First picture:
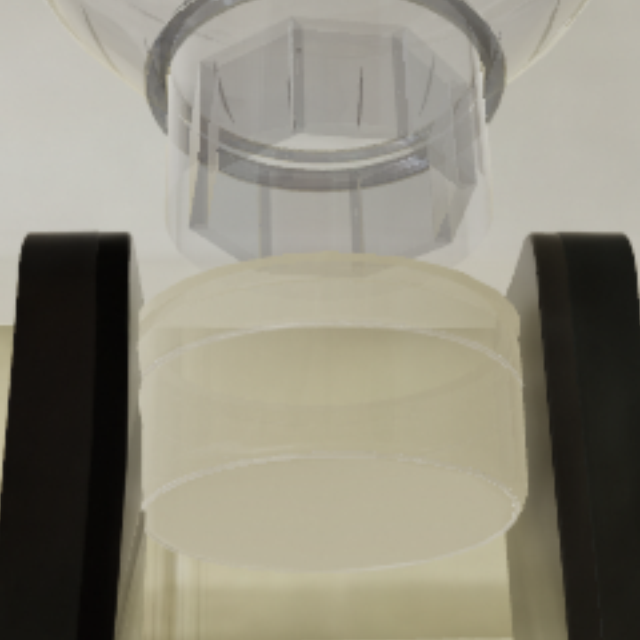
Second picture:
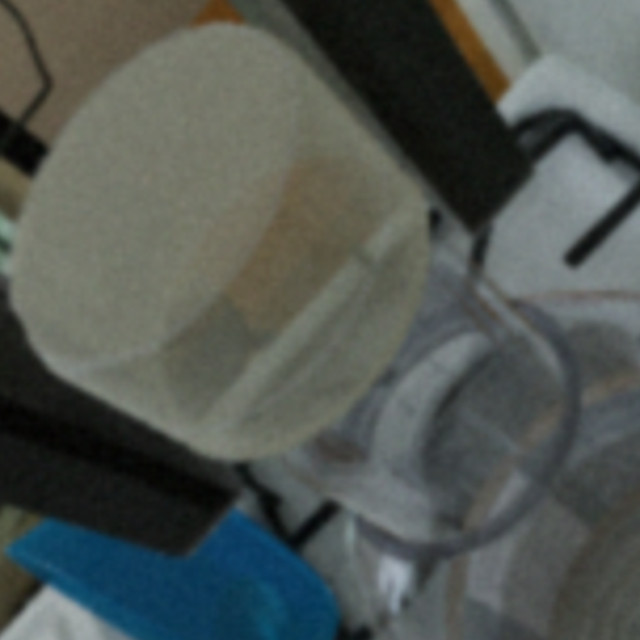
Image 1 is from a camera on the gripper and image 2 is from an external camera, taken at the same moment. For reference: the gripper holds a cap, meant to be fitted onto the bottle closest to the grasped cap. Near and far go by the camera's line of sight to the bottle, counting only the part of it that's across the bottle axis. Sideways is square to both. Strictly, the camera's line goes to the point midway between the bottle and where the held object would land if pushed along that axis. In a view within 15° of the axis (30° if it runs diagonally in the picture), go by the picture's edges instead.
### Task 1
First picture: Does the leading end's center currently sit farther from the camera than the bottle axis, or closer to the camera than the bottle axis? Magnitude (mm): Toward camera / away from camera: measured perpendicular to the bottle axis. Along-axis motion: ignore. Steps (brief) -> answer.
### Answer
The first picture: leading end at (326, 340), bottle at (330, 206)
The second picture: leading end at (280, 295), bottle at (382, 368)
Let g be the gap along the axis, d the offset away from the first picture's camera, and s the offset to the right in the first picture
s ≈ -0.5 mm
In the first picture it looks 9.5 mm out along the axis: 0.84 g + 0.55 d = 9.5
In the second picture it looks 9.4 mm out along the axis: 0.76 g - 0.65 d - 0.03 s = 9.4
Solving: g = 11.8 mm, d = -0.7 mm
So: Closer, 0.7 mm

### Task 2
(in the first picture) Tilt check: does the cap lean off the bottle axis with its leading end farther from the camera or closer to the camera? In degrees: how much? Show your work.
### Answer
Leading end at (326, 340)
10 mm back along its center line: (329, 474)
If it were straight, that would be at (330, 470)
The difference has a component of 4.3 px farther from the camera
At about 5.94 px/mm, that's 4.3 / 5.94 = 0.7 mm
Its tail end leans asin(0.7 / 10) = 4° that way, so its leading end points closer to the camera
So: Closer, 4 deg
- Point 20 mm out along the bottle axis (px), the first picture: (338, 450)
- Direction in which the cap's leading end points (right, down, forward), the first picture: [-0.03, -0.88, 0.47]
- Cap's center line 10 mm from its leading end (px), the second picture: (179, 218)
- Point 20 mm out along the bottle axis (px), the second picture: (205, 227)
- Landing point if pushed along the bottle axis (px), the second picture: (374, 369)
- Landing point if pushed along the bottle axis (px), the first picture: (322, 201)

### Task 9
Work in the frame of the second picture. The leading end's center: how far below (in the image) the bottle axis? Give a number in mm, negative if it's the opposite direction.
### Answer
0.5
